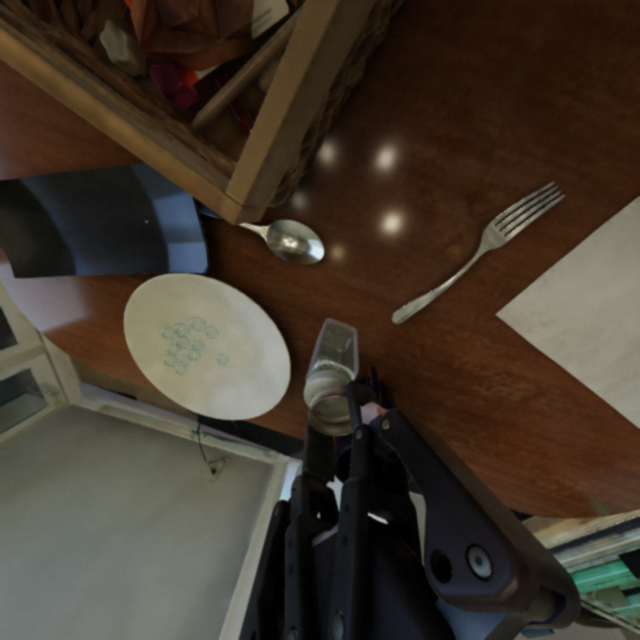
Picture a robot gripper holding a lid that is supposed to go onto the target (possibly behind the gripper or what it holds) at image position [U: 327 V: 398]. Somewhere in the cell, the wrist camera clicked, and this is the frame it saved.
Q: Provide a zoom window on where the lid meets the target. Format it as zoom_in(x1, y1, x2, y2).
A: zoom_in(300, 340, 410, 450)
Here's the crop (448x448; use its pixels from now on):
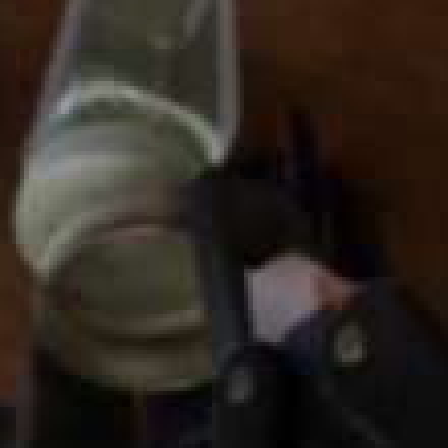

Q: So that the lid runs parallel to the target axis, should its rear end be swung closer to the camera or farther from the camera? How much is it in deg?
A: Closer, 2°

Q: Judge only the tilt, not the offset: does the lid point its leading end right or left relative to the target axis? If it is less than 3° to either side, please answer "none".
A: Left

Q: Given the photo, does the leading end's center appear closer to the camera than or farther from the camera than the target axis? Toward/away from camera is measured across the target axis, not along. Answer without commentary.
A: Closer

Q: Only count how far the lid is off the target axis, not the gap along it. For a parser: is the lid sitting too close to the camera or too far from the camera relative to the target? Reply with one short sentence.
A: It is too close to the camera.
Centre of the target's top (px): [113, 238]
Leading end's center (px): [149, 262]
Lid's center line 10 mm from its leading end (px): [155, 308]
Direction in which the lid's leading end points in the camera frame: [-0.04, -0.47, 0.88]
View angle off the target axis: 46°
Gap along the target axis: 6.3 mm
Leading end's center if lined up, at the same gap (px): [110, 263]
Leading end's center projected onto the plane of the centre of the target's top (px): [151, 237]
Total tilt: 10°
